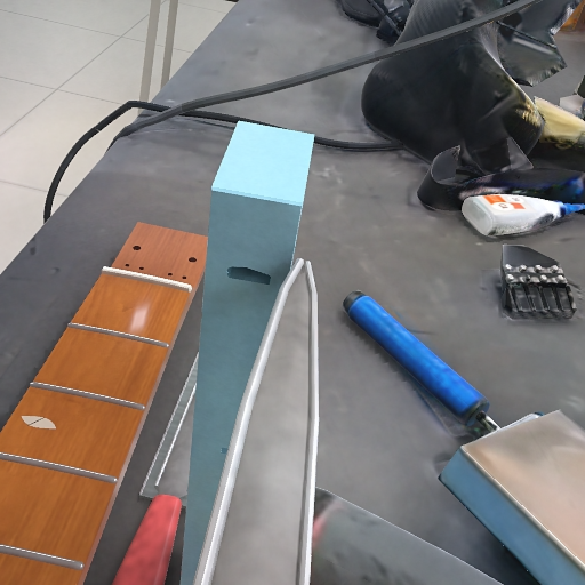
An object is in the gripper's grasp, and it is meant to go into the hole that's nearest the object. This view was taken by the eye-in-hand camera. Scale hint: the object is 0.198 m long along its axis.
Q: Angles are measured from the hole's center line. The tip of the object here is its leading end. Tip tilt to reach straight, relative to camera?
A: 10° toward the camera.
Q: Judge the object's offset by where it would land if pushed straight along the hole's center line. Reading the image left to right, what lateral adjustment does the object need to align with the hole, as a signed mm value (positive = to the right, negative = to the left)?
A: -9 mm
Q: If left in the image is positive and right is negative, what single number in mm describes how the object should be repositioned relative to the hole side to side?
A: +9 mm
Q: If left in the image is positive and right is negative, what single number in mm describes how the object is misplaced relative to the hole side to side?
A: -9 mm
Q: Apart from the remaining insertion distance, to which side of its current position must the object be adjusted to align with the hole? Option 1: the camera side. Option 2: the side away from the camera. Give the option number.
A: 2
